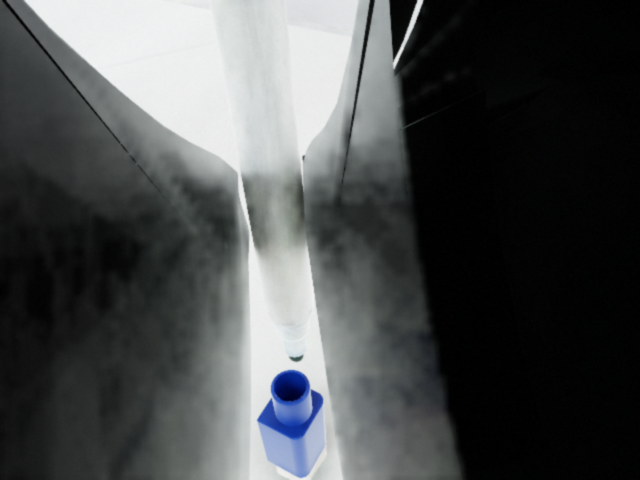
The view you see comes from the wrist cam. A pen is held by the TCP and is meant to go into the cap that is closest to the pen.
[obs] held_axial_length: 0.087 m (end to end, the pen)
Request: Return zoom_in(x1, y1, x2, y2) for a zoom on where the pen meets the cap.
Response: zoom_in(220, 270, 400, 450)
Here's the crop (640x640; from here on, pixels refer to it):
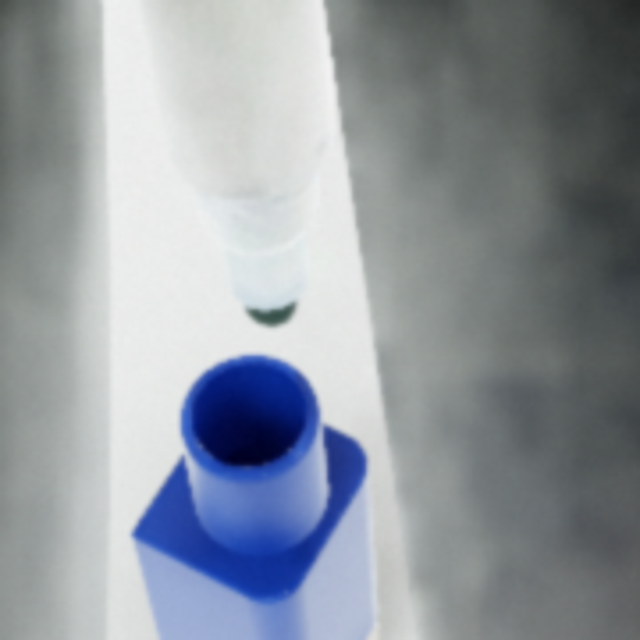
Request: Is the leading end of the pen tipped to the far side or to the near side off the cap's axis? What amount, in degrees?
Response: Near side, 5°
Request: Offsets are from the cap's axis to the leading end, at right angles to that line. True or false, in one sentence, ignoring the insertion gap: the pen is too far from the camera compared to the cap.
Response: False, it is not too far from the camera.
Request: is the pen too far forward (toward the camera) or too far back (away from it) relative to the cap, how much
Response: too far forward, 1.8 mm
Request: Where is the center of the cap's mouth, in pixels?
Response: (249, 414)
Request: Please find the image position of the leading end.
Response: (273, 315)
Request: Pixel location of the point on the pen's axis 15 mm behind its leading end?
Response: (250, 144)
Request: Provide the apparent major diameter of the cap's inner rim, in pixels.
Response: 116 px
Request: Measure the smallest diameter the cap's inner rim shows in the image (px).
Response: 102 px
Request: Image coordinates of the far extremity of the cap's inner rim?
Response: (242, 363)
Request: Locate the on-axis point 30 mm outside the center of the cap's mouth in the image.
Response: (205, 124)
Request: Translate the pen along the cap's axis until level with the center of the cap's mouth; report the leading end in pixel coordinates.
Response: (288, 433)
